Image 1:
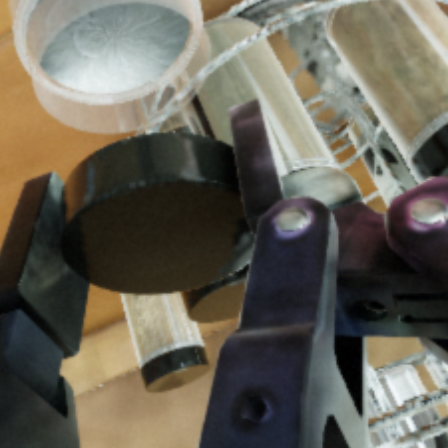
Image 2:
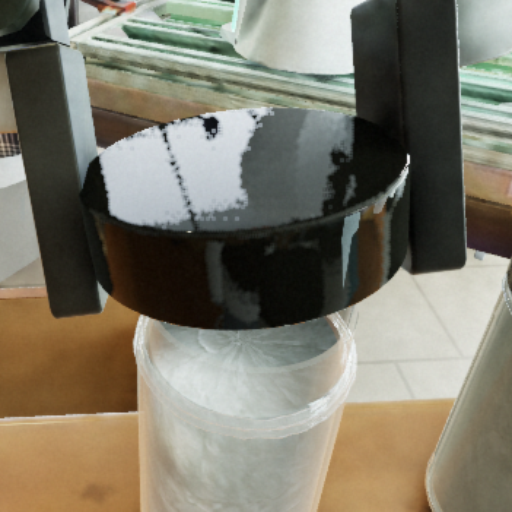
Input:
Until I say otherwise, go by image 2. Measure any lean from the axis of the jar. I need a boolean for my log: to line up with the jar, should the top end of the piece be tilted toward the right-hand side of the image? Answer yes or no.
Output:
yes
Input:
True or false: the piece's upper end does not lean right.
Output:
true
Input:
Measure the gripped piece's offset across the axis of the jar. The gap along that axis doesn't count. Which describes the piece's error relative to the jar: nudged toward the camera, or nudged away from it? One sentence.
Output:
It's nudged toward the camera.
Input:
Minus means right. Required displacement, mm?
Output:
-1.9 mm
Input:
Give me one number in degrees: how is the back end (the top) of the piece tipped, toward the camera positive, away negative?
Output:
-7°
